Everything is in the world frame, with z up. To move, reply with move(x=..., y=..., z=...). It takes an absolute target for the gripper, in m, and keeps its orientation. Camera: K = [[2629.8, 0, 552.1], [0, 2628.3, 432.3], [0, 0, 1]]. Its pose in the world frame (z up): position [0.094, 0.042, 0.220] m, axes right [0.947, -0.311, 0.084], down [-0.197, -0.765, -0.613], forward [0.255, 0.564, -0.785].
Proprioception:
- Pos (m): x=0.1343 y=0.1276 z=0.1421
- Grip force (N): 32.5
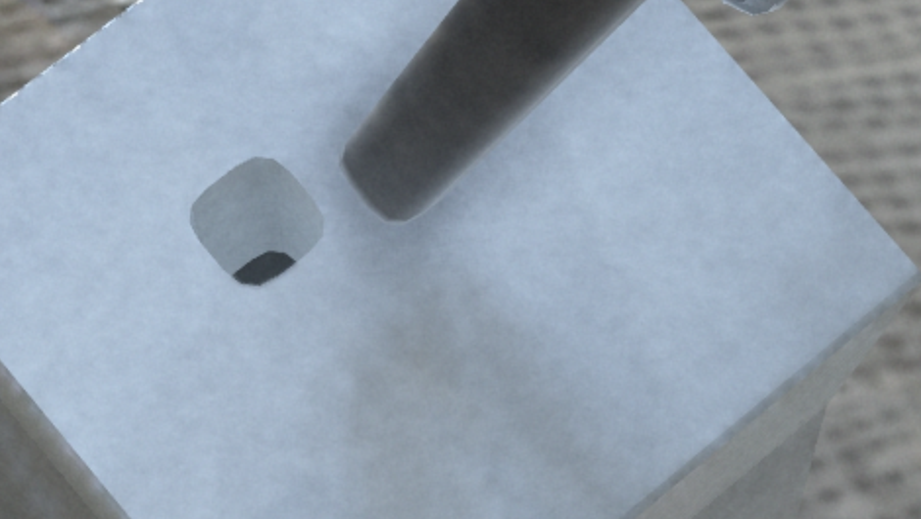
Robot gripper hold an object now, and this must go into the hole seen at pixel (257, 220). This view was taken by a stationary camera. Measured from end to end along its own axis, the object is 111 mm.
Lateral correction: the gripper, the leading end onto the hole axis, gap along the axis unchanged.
move(x=0.1245, y=0.1297, z=0.1414)

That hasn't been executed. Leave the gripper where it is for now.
move(x=0.1343, y=0.1276, z=0.1421)
